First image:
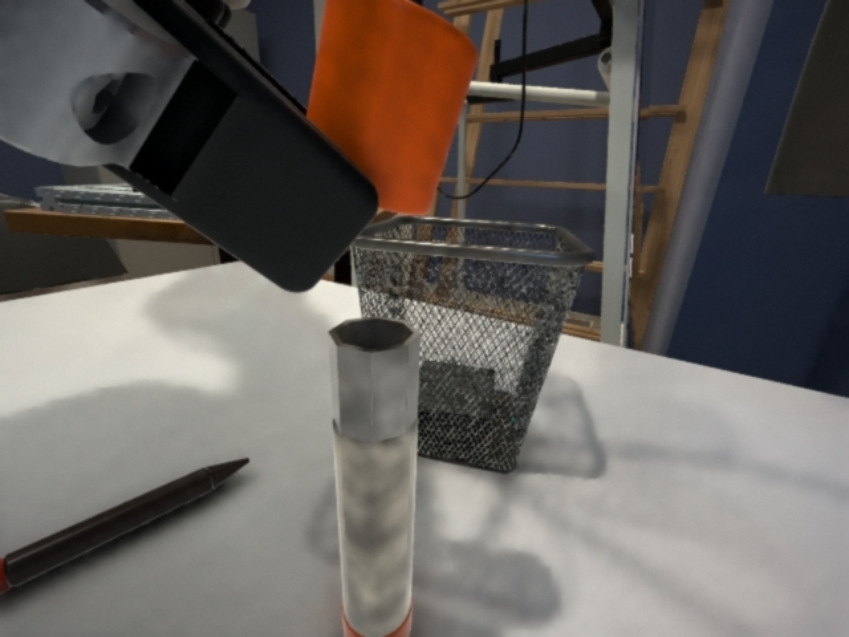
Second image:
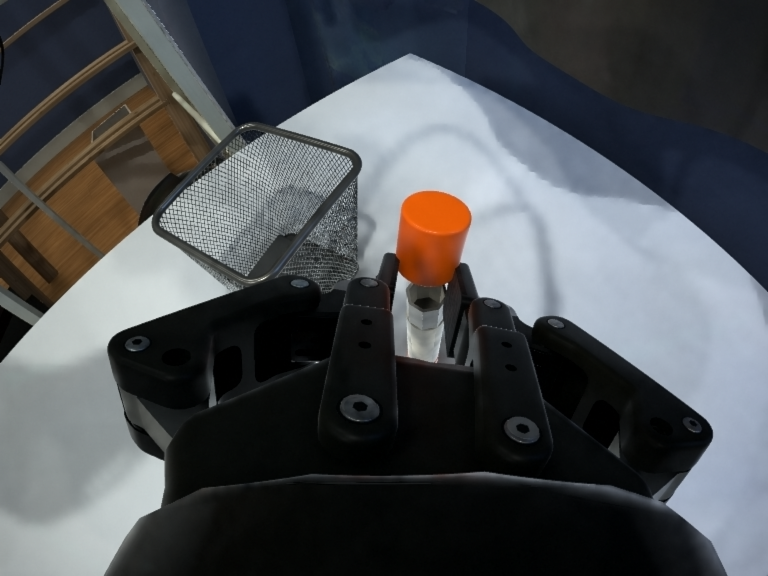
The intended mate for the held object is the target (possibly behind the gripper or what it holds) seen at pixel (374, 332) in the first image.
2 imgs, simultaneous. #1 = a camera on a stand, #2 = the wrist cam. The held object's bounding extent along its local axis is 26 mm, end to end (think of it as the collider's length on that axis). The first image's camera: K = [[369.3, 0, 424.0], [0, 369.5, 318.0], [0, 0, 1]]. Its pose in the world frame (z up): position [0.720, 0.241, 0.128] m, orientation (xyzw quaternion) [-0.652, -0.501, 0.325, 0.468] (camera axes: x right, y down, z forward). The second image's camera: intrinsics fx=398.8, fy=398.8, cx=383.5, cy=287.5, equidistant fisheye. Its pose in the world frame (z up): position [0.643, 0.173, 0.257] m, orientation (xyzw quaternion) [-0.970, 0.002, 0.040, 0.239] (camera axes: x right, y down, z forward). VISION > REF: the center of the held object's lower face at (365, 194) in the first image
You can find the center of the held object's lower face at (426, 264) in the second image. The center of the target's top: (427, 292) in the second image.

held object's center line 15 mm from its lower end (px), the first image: (387, 105)
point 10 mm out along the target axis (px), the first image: (374, 285)
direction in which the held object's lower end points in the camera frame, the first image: [-0.31, 0.87, 0.39]
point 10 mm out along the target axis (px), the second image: (427, 282)
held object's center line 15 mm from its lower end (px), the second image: (432, 235)
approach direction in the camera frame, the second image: [0.08, 0.46, 0.88]
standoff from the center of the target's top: 27 mm
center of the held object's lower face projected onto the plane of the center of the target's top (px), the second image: (425, 296)
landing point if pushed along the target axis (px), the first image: (366, 331)
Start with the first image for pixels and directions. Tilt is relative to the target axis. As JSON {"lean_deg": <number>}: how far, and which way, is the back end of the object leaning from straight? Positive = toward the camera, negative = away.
{"lean_deg": 5.9}
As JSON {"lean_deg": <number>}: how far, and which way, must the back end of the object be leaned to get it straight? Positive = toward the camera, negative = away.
{"lean_deg": -5.9}
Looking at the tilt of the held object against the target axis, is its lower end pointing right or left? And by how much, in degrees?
14.8° left
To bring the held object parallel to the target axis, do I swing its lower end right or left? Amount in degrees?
14.8° right
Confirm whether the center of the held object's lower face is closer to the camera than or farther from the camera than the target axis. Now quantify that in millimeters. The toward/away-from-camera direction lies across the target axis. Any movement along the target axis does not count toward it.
0 mm
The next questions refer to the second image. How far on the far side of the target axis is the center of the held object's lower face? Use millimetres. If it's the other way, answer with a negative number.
-2
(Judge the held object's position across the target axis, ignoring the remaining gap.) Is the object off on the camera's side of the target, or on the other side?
the camera's side
